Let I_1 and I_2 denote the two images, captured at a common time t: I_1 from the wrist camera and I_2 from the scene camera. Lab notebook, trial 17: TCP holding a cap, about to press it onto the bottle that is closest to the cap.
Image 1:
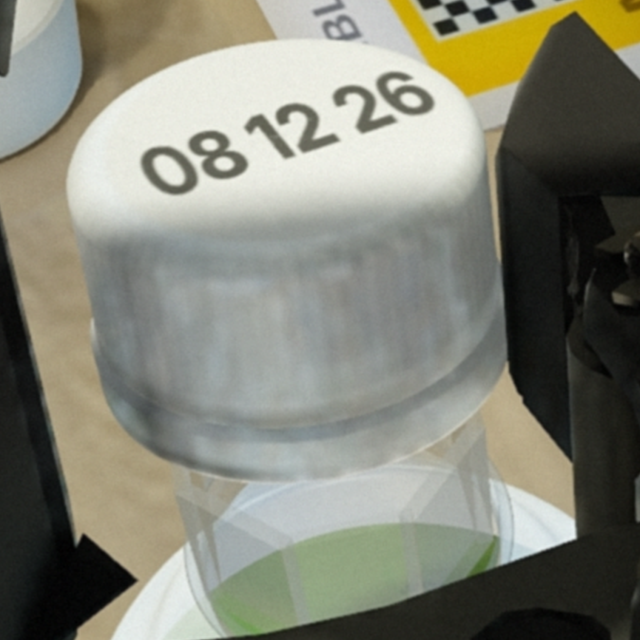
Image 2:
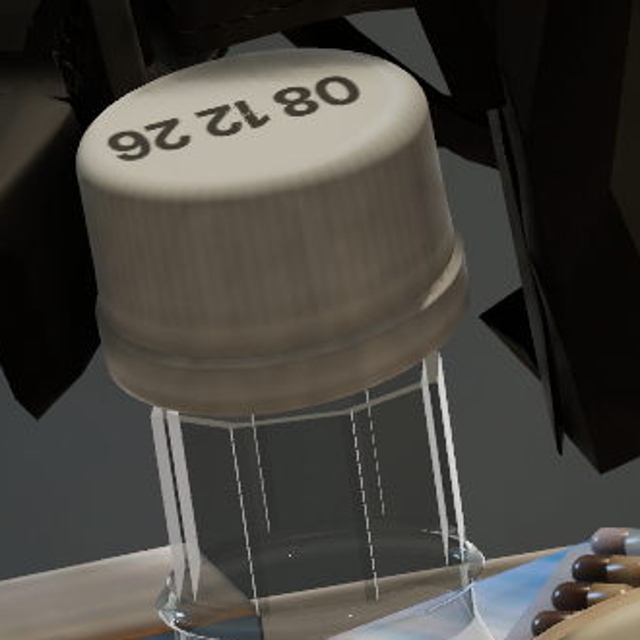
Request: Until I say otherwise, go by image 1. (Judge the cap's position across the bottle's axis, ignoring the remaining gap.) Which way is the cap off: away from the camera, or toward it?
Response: away
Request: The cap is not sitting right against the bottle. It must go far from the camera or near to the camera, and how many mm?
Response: Near to the camera, by 1.7 mm.
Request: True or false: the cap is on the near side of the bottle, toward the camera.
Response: False
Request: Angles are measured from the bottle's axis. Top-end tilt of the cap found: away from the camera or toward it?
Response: The top end is tilted 11° away from the camera.
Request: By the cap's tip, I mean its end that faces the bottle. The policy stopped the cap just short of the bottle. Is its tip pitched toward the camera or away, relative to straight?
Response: Its tip is pitched toward the camera.
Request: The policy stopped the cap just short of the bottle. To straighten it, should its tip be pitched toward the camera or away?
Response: Its tip should be pitched away from the camera.
